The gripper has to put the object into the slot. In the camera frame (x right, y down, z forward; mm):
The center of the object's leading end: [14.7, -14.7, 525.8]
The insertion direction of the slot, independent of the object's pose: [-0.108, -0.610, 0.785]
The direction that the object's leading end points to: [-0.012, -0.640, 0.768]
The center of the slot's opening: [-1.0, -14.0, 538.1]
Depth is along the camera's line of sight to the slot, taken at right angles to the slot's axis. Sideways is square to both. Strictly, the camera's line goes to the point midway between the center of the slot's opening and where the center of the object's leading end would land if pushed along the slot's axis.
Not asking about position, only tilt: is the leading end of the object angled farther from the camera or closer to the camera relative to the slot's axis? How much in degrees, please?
closer, 1 degree
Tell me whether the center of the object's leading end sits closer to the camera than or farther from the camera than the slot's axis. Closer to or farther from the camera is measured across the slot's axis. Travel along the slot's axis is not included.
closer
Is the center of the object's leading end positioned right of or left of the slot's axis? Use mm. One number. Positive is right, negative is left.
15.7
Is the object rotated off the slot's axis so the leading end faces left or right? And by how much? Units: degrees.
right, 6 degrees
